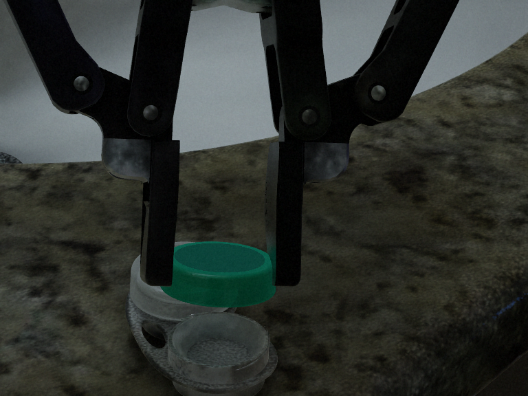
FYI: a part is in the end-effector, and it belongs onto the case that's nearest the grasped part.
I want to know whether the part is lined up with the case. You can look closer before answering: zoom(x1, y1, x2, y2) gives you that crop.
zoom(110, 206, 300, 396)
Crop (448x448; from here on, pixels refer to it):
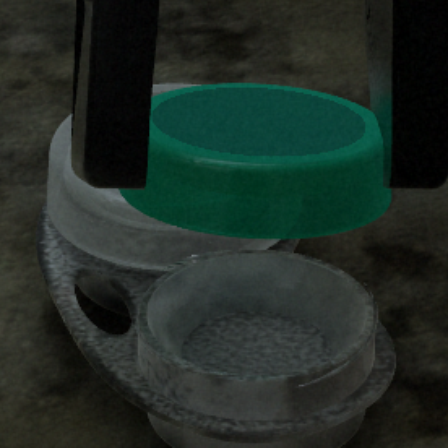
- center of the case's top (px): [256, 311]
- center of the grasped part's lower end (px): [254, 193]
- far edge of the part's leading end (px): [253, 148]
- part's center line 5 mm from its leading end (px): [257, 151]
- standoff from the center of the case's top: 1.51 cm
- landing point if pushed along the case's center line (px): [254, 303]
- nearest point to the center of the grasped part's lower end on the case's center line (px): [257, 200]
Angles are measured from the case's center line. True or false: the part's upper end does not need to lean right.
true
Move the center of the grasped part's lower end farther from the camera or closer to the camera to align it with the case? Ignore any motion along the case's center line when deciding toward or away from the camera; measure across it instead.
closer
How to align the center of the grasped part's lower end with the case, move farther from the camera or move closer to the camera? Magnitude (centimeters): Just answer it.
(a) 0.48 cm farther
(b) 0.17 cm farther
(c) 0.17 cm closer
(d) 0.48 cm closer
c
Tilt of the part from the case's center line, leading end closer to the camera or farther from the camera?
closer
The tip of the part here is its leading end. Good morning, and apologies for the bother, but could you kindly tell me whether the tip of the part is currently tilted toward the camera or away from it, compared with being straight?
Toward
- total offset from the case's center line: 0.17 cm
